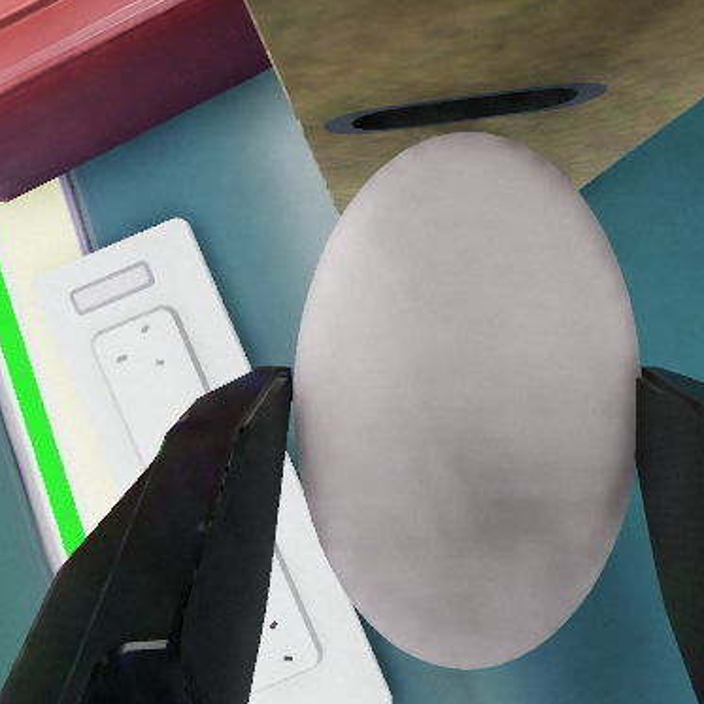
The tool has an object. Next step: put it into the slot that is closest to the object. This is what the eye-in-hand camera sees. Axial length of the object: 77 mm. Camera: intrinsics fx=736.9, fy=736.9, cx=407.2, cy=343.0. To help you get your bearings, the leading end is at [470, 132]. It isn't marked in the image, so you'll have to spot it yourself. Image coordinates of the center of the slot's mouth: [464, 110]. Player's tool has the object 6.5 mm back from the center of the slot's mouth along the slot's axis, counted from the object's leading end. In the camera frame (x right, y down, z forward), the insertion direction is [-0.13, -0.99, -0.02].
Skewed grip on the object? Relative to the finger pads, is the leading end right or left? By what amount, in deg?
0°
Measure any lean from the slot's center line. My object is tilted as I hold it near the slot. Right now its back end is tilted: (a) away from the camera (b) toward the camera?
b
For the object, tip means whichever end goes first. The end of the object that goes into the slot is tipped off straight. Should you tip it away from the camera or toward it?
toward
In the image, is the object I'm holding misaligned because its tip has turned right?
Yes
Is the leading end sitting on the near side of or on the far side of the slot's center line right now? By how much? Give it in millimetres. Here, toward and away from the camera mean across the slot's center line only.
near side, 11.5 mm
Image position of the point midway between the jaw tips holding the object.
[466, 378]
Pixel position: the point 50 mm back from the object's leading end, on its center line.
[466, 475]
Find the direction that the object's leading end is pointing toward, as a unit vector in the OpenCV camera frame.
[0.02, -1.00, 0.06]
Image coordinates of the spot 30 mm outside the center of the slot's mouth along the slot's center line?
[488, 293]
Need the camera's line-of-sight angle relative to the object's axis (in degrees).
70°
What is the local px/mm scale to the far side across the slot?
1.7
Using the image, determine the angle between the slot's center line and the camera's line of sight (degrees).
74°
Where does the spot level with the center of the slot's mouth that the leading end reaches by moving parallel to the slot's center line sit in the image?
[464, 87]
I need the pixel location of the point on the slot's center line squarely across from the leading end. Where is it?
[470, 149]
